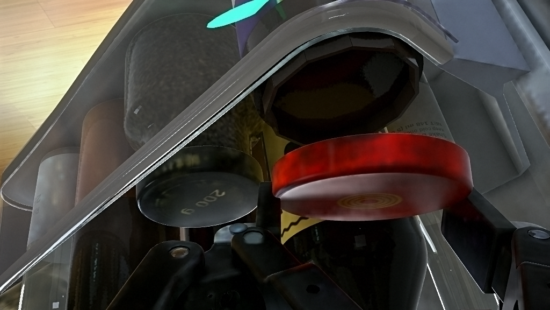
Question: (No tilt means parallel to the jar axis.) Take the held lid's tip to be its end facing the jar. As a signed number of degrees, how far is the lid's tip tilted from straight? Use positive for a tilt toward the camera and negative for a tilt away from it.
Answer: +8°
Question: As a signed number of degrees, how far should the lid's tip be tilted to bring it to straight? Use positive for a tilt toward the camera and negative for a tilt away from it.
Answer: -8°
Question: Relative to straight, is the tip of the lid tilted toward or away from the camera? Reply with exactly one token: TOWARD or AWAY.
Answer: TOWARD
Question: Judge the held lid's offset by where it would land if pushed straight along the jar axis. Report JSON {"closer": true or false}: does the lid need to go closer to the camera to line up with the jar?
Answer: {"closer": true}
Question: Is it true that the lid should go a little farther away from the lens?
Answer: No
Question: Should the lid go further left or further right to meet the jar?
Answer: left
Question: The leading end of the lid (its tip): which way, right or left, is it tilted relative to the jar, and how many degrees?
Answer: Right, 12°
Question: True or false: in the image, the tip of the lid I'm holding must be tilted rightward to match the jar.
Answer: False
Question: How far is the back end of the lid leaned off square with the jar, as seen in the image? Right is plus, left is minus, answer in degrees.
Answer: -12°
